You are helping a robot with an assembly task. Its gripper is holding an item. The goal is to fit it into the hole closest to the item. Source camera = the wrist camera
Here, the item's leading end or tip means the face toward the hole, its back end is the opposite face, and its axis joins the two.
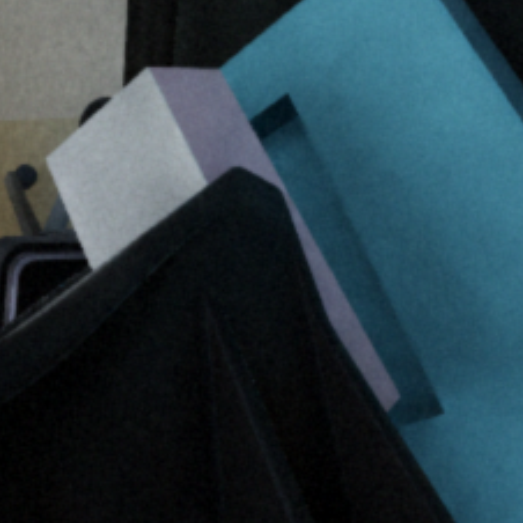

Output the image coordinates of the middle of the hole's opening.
(291, 266)

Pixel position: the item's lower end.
(238, 252)

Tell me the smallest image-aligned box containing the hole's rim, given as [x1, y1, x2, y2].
[186, 92, 445, 456]

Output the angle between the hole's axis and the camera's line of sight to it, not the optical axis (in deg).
33°

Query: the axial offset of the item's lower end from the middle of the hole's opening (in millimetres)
17 mm

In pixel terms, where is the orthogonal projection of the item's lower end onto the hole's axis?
(247, 273)

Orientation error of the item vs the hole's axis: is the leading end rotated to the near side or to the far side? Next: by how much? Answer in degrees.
Far side, 3°

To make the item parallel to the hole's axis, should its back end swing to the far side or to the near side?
Far side

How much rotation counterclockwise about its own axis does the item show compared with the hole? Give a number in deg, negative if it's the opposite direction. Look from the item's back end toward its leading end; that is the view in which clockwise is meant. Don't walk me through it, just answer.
0

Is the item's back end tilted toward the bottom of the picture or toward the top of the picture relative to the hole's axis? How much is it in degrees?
Down, 9°

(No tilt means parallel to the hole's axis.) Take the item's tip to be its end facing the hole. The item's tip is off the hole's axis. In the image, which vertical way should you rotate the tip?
Down

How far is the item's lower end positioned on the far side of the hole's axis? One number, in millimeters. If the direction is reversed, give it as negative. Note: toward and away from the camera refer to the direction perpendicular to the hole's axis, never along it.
+1

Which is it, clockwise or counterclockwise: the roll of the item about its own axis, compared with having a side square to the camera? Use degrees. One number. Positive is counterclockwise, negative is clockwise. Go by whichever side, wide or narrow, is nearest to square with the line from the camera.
+6
